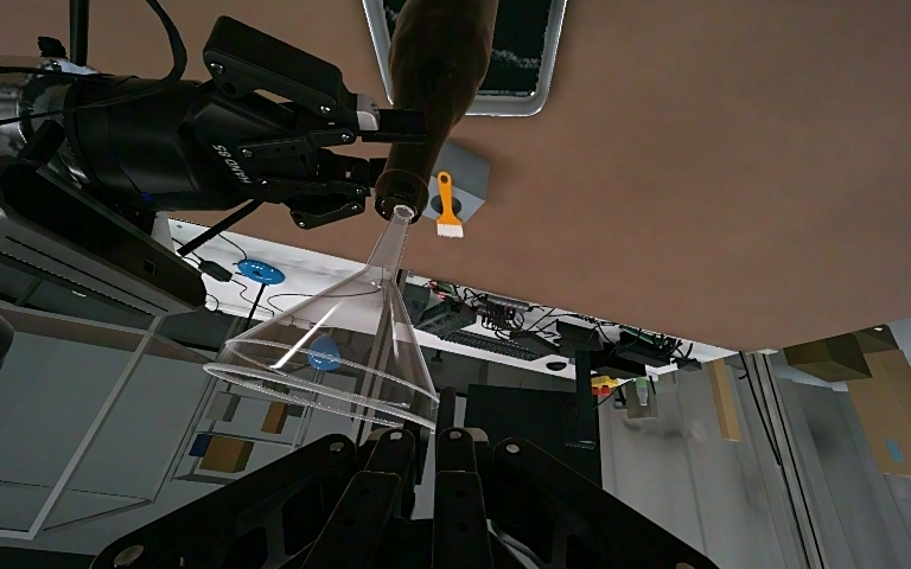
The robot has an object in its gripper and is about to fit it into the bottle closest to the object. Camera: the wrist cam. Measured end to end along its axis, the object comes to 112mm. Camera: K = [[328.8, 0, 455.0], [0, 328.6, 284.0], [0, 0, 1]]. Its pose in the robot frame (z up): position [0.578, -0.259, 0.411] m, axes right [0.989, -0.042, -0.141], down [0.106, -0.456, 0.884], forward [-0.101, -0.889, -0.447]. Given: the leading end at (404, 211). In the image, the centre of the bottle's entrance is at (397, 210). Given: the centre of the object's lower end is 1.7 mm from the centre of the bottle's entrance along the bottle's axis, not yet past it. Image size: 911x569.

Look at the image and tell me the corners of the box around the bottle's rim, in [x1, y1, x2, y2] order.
[380, 199, 414, 221]

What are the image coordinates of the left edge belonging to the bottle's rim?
(380, 205)

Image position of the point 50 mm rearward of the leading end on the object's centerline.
(375, 283)

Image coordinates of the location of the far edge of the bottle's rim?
(395, 220)

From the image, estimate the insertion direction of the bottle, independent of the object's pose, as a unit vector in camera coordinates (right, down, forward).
[0.14, -0.88, 0.45]

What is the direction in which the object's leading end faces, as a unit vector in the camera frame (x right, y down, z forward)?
[0.22, -0.86, 0.46]

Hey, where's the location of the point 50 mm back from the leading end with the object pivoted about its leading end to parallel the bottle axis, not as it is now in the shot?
(384, 286)

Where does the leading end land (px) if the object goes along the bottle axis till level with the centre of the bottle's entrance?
(404, 209)

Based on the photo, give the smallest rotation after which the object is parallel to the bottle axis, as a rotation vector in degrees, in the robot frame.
[2, 5, 0]

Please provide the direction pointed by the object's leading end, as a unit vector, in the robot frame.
[0.08, -0.03, -1.00]

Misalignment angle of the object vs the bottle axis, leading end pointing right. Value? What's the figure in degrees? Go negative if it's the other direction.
5

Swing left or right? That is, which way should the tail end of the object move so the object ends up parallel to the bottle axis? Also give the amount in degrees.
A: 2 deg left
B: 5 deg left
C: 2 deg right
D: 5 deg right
D

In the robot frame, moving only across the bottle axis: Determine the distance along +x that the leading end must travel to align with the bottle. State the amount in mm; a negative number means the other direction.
-5

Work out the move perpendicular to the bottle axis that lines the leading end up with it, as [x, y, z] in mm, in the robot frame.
[-4.9, -2.0, 0.0]

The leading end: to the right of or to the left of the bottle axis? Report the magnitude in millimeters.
Right, 4 mm

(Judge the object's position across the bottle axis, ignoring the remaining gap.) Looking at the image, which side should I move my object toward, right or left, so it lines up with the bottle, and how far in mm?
Left, 4 mm

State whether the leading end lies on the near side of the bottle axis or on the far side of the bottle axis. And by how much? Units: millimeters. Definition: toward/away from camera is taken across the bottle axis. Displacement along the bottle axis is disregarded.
Near side, 4 mm

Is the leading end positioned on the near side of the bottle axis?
Yes
